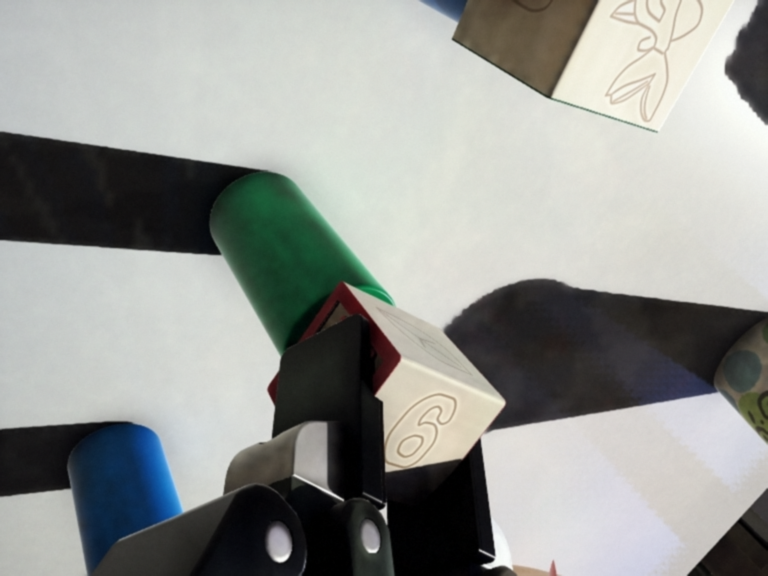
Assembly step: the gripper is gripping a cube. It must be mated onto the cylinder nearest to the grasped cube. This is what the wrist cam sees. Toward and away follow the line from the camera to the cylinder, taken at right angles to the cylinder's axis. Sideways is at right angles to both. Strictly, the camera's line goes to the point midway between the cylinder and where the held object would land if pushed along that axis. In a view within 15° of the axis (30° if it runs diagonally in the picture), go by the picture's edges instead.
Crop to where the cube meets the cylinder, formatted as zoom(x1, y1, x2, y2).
zoom(180, 180, 480, 480)
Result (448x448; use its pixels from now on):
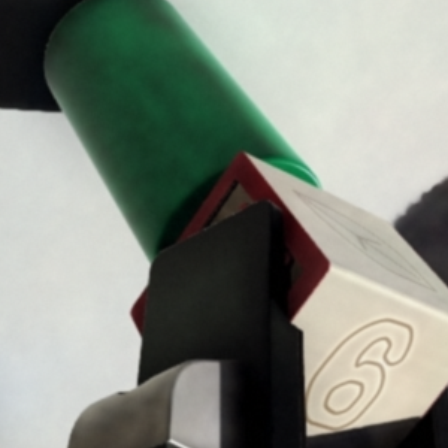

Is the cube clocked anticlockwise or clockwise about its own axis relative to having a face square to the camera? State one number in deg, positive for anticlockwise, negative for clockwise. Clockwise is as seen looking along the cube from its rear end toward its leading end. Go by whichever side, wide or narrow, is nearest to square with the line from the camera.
27

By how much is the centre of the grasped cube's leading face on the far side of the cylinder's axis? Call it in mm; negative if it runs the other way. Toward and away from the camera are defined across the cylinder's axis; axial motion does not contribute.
1

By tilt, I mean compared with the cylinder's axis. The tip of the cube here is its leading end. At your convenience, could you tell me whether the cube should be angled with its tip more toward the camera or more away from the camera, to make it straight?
Toward

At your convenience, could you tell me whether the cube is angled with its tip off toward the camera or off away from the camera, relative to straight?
Away

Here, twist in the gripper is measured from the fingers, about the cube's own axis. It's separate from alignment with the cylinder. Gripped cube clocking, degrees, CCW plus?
+10°

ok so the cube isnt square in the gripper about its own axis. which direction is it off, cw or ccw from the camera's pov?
ccw
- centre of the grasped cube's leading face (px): [261, 262]
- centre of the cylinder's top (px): [243, 235]
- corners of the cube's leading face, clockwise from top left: [238, 147], [385, 218], [282, 361], [127, 309]
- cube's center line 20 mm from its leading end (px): [315, 342]
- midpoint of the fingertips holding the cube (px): [300, 289]
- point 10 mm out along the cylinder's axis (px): [270, 276]
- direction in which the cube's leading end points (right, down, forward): [-0.40, -0.47, 0.78]
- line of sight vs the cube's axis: 41 degrees
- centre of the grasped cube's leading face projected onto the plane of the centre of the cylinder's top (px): [245, 237]
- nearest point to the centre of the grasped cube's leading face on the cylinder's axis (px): [260, 260]
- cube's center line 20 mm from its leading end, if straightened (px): [321, 352]
